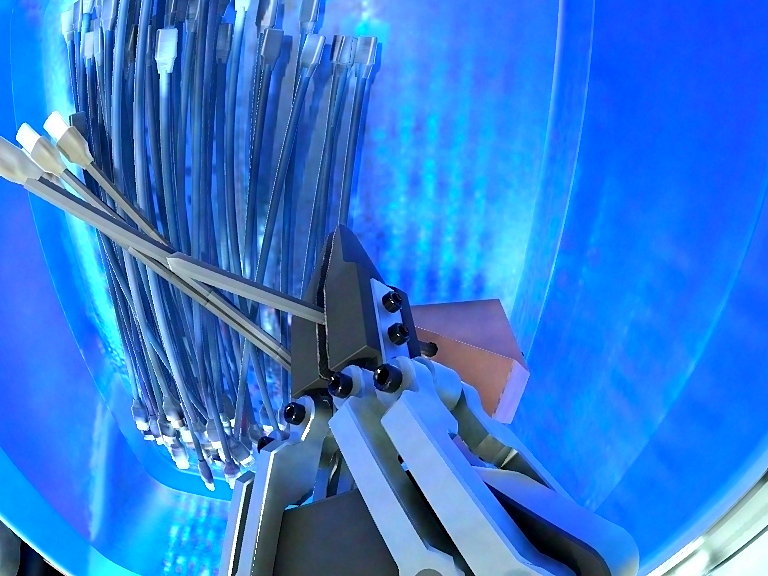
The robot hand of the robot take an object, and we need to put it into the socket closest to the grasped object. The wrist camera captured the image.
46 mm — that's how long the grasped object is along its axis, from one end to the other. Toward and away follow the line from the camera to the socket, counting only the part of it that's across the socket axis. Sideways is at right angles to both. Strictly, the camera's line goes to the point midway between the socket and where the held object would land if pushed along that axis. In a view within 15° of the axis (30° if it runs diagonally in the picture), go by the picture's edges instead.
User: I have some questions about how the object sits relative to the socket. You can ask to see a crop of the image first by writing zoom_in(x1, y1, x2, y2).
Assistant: zoom_in(380, 280, 480, 380)
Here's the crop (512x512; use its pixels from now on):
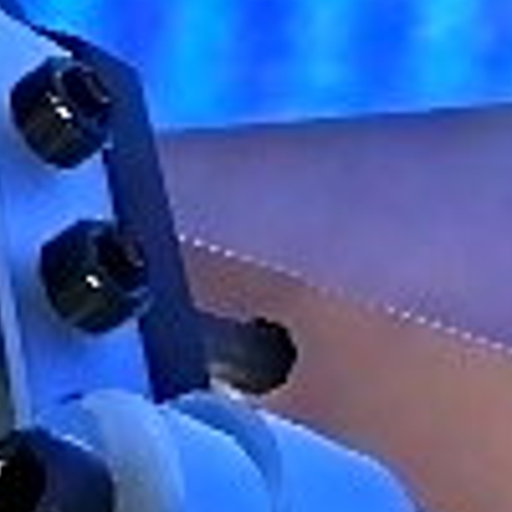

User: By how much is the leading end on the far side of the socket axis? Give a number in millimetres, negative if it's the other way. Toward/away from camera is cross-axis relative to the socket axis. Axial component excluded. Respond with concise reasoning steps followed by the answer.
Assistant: Leading end at [230, 351], socket at [258, 356]
Gap along the axis ≈ 0.3 mm
Pushed straight in, it lands at [231, 352]
Its miss has a component of 25.5 px to the far side
Scale that way ≈ 13.54 px/mm
Offset = 25.5 / 13.54 = 1.9 mm
Final answer: 1.9
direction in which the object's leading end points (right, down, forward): [0.66, 0.30, 0.69]
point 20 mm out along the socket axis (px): [125, 285]
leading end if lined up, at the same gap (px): [256, 355]
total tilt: 13°
